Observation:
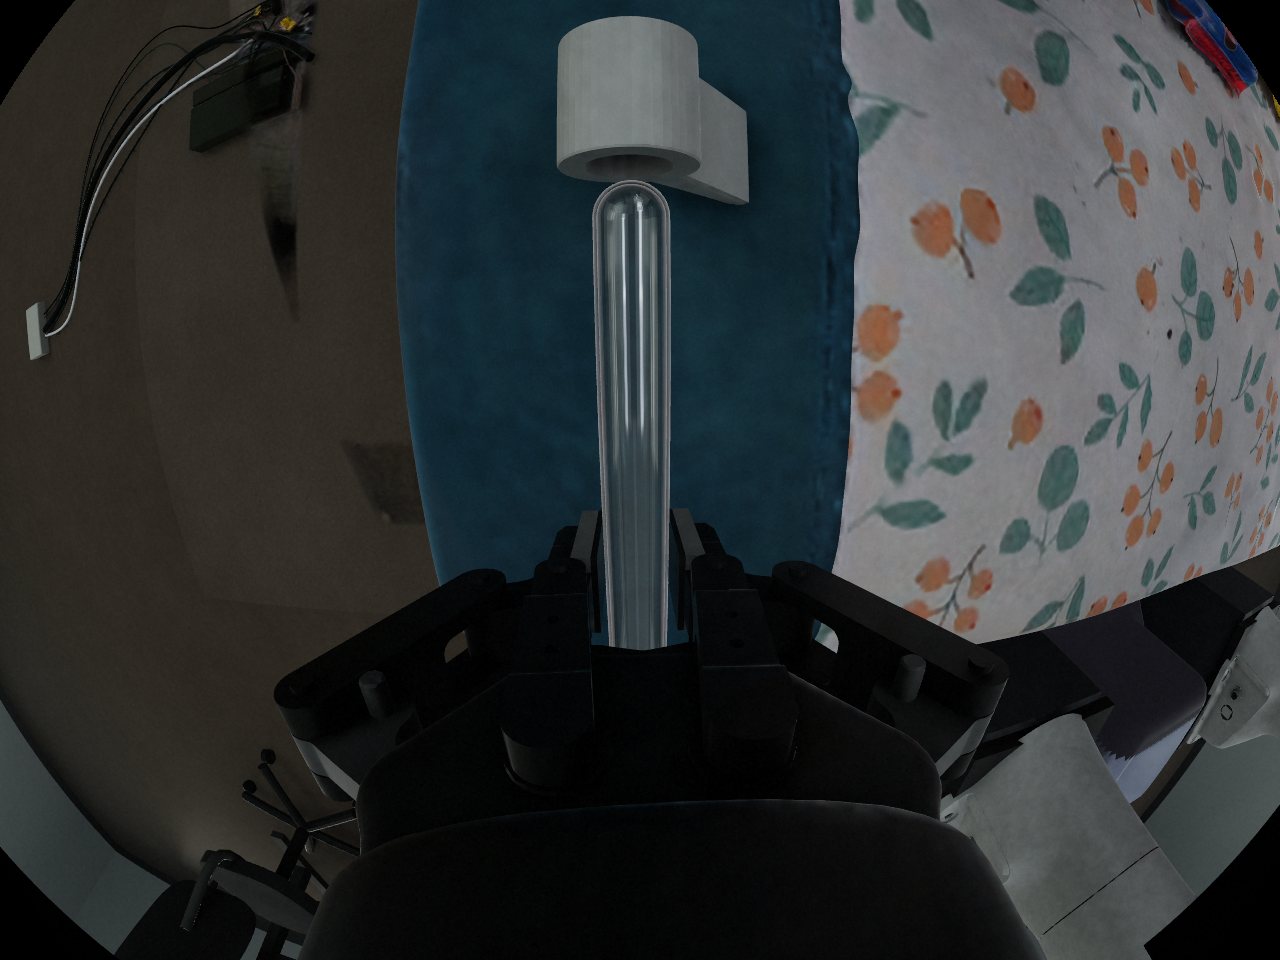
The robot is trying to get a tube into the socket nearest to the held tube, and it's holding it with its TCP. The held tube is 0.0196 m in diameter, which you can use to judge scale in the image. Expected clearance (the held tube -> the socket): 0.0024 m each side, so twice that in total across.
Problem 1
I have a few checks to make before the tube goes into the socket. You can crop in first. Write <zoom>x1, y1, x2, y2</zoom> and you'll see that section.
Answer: <zoom>440, 100, 910, 570</zoom>
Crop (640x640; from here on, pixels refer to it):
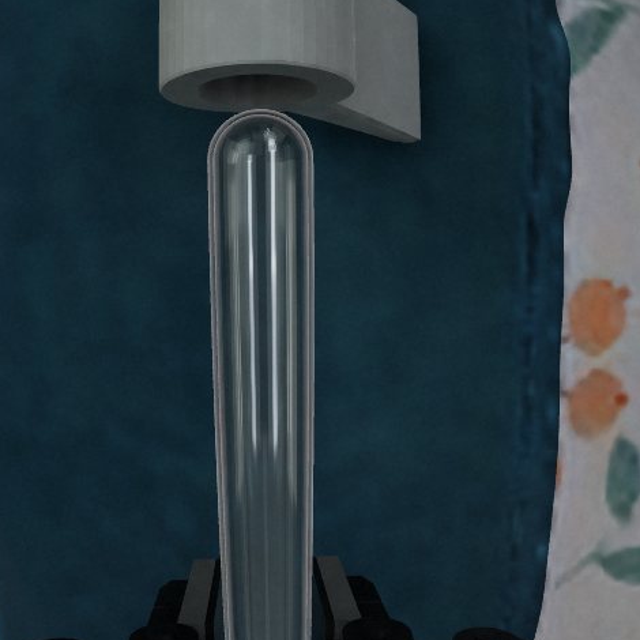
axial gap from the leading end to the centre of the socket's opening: 6.1 mm
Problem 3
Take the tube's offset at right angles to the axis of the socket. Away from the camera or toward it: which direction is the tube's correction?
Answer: Away from the camera.
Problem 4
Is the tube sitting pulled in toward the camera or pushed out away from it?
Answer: Pulled in toward the camera, 8.0 mm.
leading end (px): (259, 109)
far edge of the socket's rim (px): (257, 105)
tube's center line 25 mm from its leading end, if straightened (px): (261, 237)
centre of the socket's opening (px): (257, 91)
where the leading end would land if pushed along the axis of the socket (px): (259, 80)
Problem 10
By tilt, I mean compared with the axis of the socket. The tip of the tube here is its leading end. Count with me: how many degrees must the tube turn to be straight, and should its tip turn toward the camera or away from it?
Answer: 3 degrees, away from the camera.
